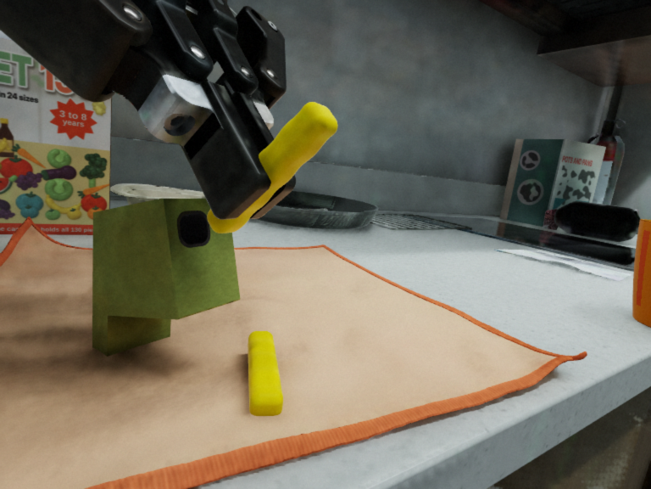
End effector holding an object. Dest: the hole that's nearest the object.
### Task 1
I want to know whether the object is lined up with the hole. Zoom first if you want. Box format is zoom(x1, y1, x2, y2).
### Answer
zoom(170, 130, 330, 290)
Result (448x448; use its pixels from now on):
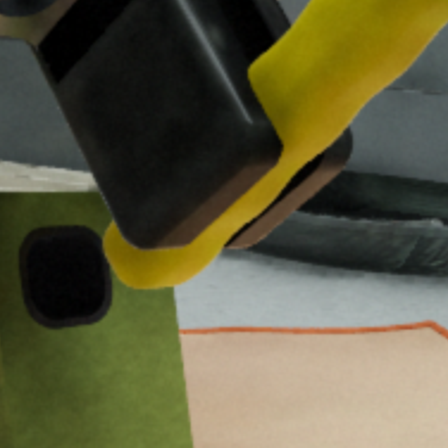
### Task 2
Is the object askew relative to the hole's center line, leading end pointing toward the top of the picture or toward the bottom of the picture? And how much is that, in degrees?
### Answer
down, 30.2 degrees
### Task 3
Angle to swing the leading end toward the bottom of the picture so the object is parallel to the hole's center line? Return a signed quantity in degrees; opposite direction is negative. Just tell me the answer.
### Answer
-30.2
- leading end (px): [135, 268]
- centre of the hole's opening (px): [67, 276]
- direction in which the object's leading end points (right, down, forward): [-0.68, 0.56, 0.47]
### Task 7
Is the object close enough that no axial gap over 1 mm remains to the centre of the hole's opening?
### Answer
no
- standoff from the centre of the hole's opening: 1.28 cm
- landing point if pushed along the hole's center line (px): [66, 277]
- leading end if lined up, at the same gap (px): [136, 267]
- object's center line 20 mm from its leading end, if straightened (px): [258, 252]
